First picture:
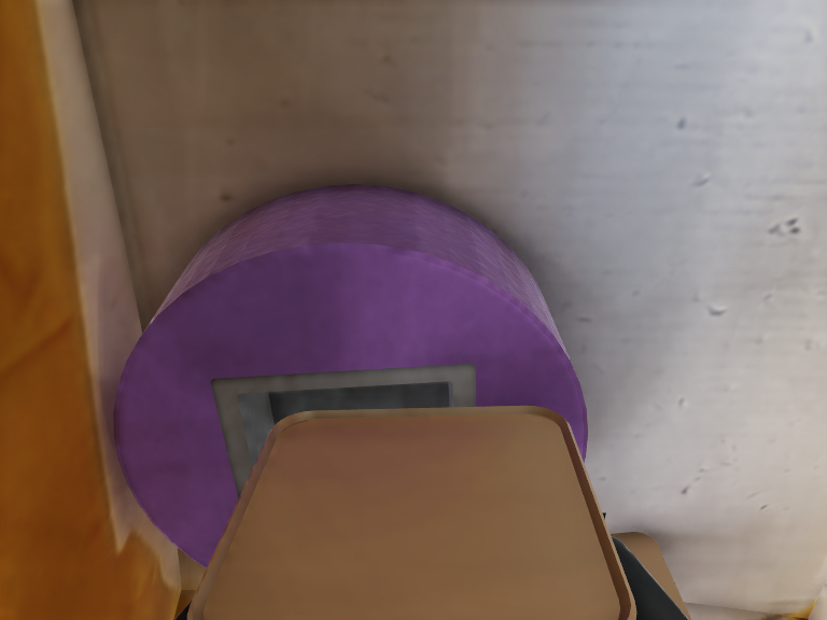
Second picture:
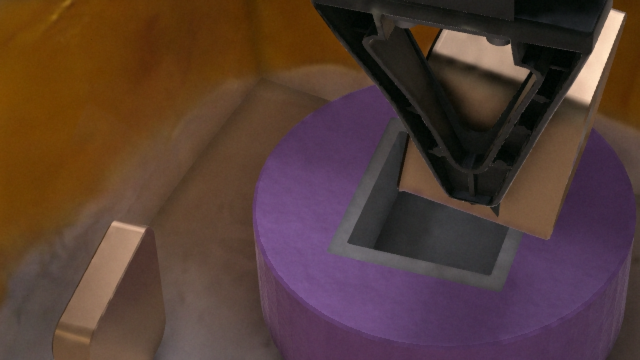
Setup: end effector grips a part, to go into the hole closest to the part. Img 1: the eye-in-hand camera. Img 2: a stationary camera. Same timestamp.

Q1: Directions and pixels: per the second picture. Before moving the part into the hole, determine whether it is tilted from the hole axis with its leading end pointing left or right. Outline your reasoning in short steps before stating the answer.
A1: Leading end at (494, 167)
30 mm back along its center line: (516, 81)
If it were straight, that would be at (497, 80)
The difference has a component of 19.2 px right
At about 4.06 px/mm, that's 19.2 / 4.06 = 4.7 mm
Its back end leans asin(4.7 / 30) = 9° that way, so its leading end points left
Answer: Left
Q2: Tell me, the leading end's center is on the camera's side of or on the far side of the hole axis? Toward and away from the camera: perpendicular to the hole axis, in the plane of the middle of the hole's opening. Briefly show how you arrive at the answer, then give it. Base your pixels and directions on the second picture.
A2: The second picture: leading end at (494, 167), hole at (442, 200)
The first picture: leading end at (423, 508), hole at (354, 460)
Let g be the gap along the axis, d the offset away from the second picture's camera, and s the offset to the right in the second picture
s ≈ 13.5 mm
In the second picture it looks 8.9 mm out along the axis: 0.7 g + 0.71 d - 0.01 s = 8.9
In the first picture it looks 12.6 mm across the axis (right is positive): -0.91 d - 0.42 s = 12.6
Solving: g = 33.3 mm, d = -20.1 mm
Answer: Camera's side
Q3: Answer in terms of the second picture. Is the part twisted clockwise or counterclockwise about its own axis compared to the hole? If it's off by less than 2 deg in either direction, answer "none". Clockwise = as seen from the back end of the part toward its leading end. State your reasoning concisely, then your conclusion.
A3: Across its leading end, its midline runs from (421, 142) to (567, 192)
Matched to the hole, that would run from (421, 142) to (567, 191)
So it's rolled about 0°
Answer: none
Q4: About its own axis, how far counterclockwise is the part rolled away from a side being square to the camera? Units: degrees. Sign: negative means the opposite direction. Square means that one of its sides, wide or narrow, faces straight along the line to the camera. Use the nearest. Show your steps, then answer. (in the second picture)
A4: Across its leading end, its midline runs from (421, 142) to (567, 192)
Square to the camera, that would run from (419, 147) to (569, 187)
So it's rolled about 6° clockwise
Answer: -6
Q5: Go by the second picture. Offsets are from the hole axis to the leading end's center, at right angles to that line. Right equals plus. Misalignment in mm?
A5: 13.5 mm
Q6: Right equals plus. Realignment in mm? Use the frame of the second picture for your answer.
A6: -13.5 mm
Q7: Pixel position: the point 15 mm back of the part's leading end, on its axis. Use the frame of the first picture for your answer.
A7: (422, 572)
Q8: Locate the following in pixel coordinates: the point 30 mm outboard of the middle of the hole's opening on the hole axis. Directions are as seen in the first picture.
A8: (345, 568)
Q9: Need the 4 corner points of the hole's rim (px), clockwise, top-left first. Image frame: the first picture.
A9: (234, 394), (454, 381), (458, 517), (266, 528)
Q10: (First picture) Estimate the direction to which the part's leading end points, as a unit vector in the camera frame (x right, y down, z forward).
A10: [0.03, -0.35, 0.94]
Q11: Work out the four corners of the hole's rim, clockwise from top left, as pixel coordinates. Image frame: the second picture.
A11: (399, 130), (535, 160), (490, 277), (346, 243)
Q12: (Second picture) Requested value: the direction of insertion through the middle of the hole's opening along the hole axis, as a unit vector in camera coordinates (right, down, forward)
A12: [0.04, 0.71, 0.71]
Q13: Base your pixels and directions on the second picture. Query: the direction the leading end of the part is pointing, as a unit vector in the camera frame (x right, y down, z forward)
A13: [-0.12, 0.70, 0.71]
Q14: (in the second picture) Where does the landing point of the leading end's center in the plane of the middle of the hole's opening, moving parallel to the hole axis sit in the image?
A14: (490, 254)
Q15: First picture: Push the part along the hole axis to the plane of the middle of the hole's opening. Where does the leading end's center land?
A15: (418, 391)
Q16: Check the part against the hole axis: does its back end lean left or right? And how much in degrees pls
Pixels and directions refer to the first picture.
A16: 4 deg left
